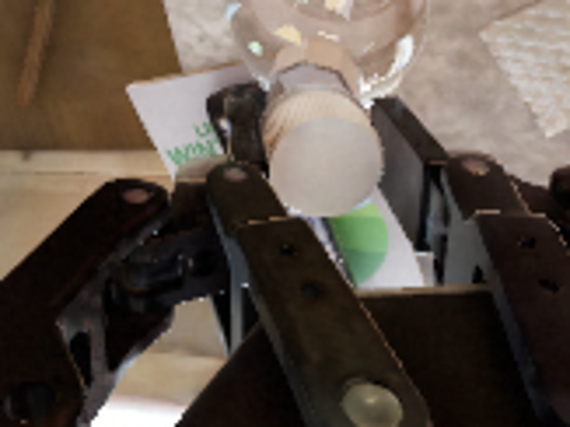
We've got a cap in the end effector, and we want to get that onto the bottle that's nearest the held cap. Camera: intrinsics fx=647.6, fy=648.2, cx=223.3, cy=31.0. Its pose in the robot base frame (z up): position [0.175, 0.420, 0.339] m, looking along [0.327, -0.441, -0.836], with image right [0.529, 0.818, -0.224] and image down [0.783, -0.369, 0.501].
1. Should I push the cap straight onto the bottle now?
No. Swing the cap's rear end 14° left and 15° to the far side, pivoting on its leading end. Move the cap 3 mm left and 6 mm to the near side. Then slide it straight on.

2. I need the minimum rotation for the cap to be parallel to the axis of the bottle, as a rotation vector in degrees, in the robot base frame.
[20, 3, 0]

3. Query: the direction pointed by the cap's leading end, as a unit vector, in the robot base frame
[0.05, -0.34, -0.94]

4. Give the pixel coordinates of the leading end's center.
[314, 137]

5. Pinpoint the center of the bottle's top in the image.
[309, 99]

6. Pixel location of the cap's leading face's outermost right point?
[371, 143]

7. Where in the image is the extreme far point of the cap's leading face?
[308, 189]

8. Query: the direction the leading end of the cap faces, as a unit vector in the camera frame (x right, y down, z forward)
[-0.04, -0.30, 0.95]

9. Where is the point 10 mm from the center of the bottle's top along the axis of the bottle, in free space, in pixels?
[305, 122]

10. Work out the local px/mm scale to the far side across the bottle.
3.0

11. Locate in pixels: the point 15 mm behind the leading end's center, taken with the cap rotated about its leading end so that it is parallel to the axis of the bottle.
[307, 177]

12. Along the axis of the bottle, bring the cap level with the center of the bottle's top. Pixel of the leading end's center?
[317, 118]
